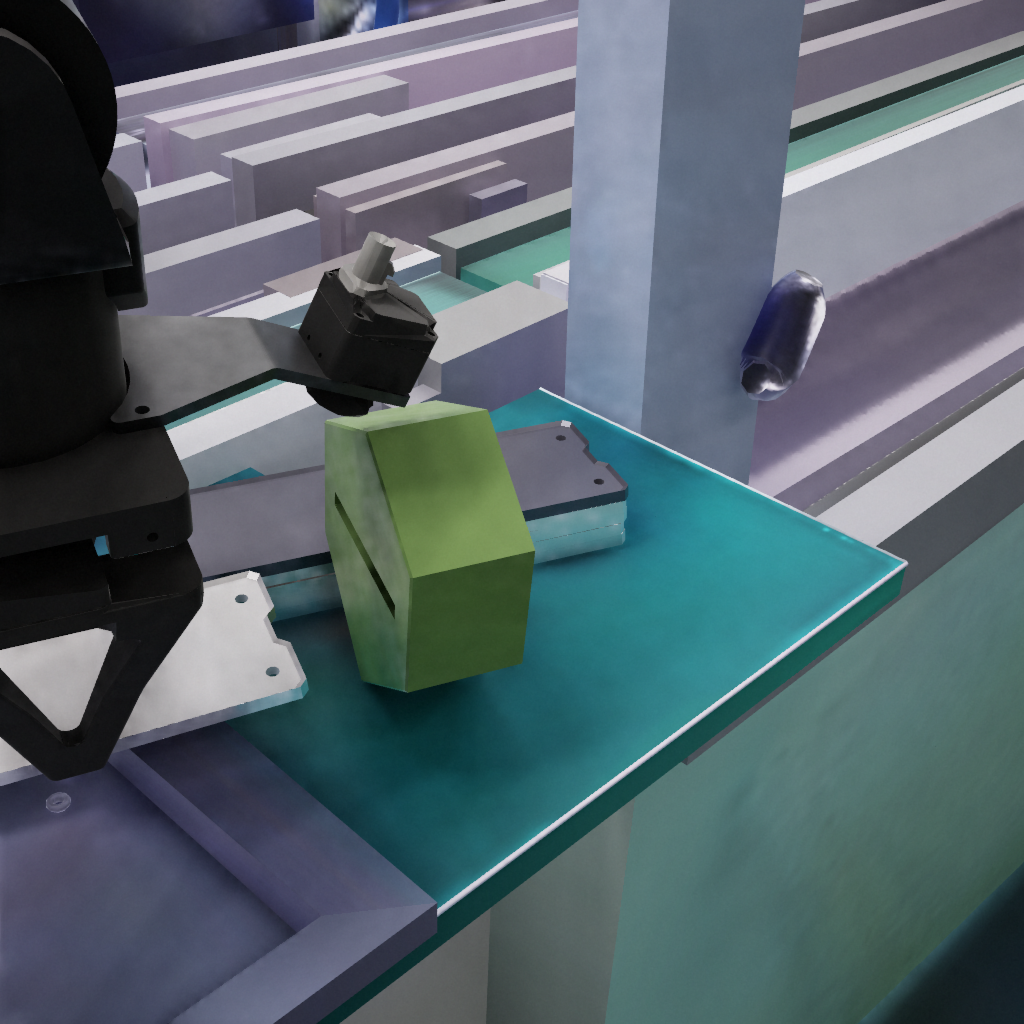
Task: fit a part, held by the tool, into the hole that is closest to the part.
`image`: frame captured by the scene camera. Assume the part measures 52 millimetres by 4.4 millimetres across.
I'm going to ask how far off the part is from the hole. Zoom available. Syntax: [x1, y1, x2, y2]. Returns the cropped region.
[0, 380, 560, 940]
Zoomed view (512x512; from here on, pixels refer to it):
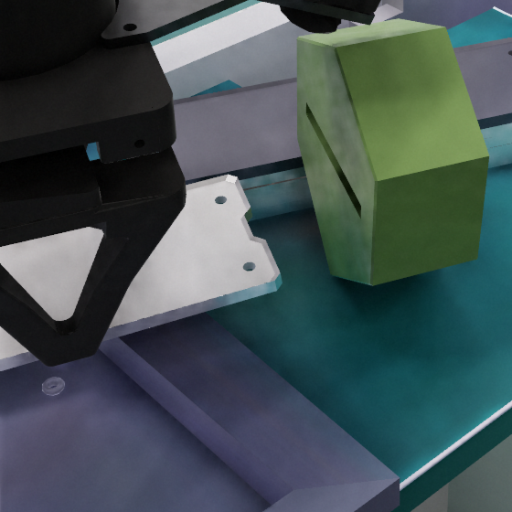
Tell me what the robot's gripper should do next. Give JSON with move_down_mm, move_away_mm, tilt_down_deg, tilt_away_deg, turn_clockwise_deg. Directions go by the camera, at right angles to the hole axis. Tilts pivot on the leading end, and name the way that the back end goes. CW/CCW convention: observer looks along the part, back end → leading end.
{"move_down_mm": -16.5, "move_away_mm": -17.8, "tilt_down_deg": -2, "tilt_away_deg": -2, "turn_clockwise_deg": 0}
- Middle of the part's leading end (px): (259, 227)
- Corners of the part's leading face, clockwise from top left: (236, 173), (282, 275), (283, 285), (237, 183)
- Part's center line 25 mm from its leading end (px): (181, 248)
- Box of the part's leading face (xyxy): [236, 173, 283, 285]
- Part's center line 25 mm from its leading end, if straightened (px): (181, 245)
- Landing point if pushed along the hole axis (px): (329, 211)
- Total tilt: 2.8°
